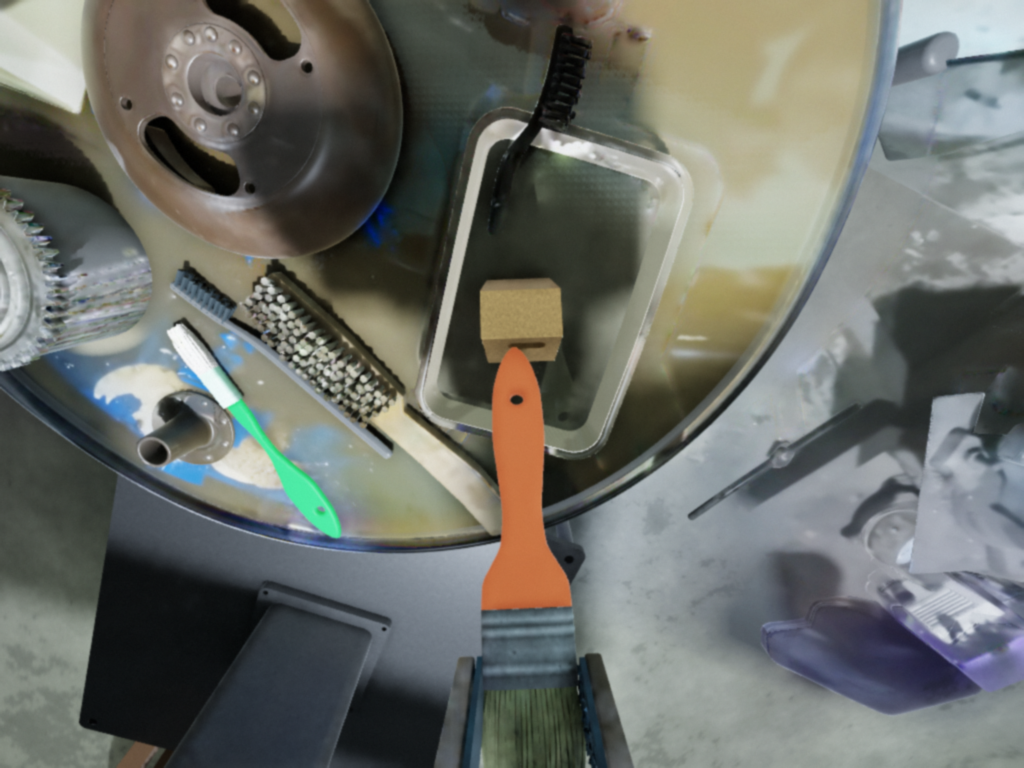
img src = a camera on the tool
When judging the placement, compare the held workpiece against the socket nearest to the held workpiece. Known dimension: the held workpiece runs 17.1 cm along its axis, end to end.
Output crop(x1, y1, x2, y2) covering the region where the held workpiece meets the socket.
crop(440, 330, 580, 470)
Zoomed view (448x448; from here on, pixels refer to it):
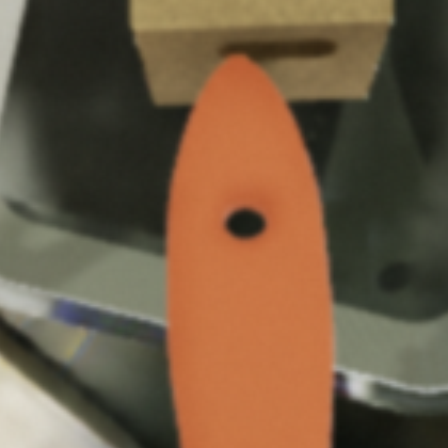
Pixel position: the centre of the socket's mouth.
[277, 50]
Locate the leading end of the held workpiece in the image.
[237, 61]
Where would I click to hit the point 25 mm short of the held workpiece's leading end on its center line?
[245, 217]
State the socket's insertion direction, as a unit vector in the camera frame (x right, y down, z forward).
[-0.03, -0.98, 0.19]
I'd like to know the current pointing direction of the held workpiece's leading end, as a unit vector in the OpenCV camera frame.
[-0.04, -0.93, 0.37]
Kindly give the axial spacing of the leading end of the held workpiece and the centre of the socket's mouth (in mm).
1.4 mm
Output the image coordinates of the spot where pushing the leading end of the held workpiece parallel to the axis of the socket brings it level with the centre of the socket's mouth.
[237, 52]
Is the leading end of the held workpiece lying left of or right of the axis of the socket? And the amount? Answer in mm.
Left, 6.1 mm
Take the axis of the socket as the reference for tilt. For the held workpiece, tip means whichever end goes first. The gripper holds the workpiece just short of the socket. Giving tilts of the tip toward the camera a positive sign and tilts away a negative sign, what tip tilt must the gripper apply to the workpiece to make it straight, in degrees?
+11°
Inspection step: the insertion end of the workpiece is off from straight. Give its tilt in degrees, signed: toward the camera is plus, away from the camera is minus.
-11°
